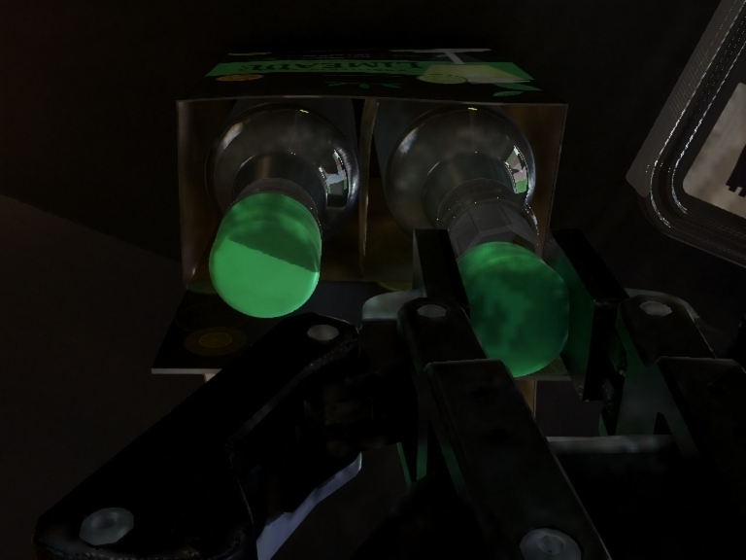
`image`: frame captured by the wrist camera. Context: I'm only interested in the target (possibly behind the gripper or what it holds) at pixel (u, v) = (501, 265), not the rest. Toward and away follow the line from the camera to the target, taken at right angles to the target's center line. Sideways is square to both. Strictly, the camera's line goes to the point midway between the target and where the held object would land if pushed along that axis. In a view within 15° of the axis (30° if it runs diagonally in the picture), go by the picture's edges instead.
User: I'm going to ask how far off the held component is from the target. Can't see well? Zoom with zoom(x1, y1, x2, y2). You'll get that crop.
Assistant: zoom(350, 180, 550, 380)
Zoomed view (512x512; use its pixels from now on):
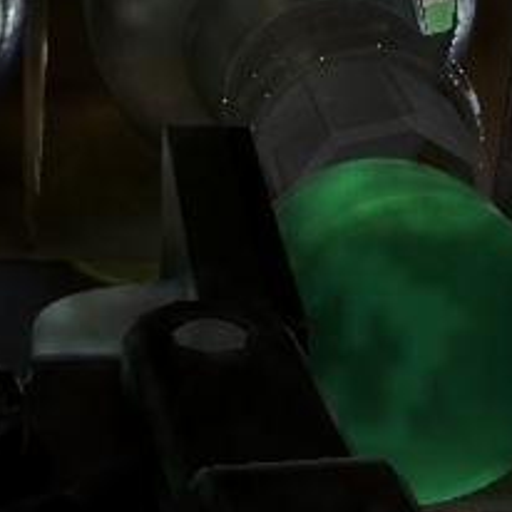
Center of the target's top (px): [389, 218]
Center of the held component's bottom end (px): [373, 298]
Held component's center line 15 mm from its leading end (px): [410, 346]
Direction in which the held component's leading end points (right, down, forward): [-0.04, -0.23, 0.97]

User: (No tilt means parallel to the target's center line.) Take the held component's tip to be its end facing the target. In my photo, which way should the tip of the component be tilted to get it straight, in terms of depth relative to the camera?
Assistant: Toward the camera

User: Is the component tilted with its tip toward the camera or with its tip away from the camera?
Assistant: It's tilted 10.2° with its tip away from the camera.

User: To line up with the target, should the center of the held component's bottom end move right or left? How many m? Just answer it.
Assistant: Right, 0.004 m

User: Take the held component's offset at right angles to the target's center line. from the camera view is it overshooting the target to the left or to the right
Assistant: to the left

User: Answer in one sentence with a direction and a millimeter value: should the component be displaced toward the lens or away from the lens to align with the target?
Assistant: It should be displaced 2 mm toward the lens.

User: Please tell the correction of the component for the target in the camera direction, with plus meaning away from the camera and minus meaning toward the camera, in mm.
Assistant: -2 mm

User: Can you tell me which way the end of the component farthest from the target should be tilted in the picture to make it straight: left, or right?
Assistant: Left
